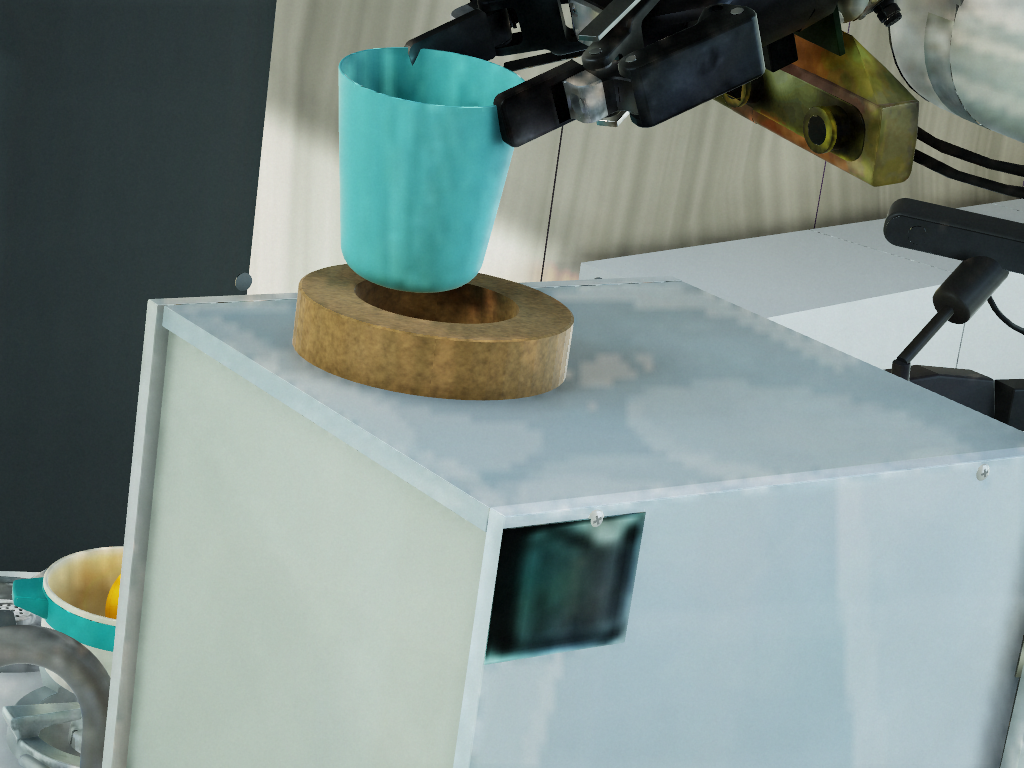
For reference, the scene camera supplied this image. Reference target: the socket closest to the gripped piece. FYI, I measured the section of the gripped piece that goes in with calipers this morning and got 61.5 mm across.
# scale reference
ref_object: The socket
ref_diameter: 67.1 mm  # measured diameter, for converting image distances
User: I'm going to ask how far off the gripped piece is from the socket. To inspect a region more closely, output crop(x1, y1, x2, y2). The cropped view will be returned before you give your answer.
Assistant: crop(200, 50, 620, 470)
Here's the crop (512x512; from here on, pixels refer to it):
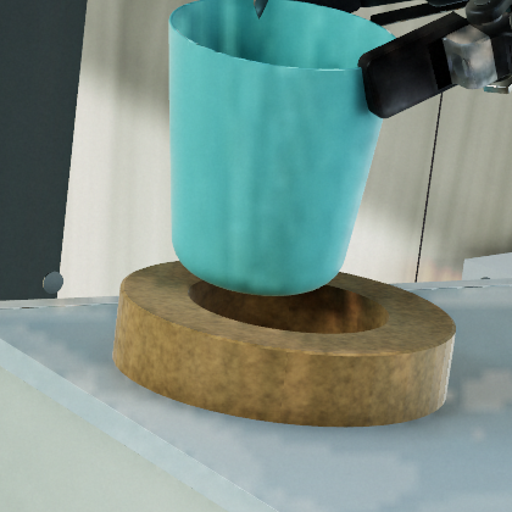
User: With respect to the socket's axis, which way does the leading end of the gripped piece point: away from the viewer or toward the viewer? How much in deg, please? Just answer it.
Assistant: 7° away
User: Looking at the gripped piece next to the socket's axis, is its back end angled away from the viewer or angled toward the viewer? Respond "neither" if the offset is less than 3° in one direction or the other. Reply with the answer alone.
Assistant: Toward
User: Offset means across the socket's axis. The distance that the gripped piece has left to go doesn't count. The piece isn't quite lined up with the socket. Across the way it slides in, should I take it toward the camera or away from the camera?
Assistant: toward
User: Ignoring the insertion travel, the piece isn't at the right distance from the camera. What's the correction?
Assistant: Bring it closer to the camera.
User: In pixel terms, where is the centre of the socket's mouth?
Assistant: (289, 303)
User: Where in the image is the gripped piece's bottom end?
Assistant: (255, 272)
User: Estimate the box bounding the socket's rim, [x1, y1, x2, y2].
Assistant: [188, 275, 389, 333]
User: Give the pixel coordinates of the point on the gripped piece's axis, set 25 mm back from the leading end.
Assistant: (264, 202)
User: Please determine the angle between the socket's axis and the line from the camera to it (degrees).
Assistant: 75
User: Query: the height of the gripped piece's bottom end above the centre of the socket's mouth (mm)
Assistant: 4
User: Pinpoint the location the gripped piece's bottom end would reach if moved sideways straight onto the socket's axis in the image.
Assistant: (290, 292)
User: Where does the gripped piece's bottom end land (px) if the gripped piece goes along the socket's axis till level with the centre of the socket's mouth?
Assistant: (253, 283)
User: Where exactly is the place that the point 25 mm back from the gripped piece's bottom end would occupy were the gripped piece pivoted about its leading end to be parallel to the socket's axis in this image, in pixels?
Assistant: (264, 200)
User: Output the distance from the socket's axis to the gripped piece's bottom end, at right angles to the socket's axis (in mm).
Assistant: 24
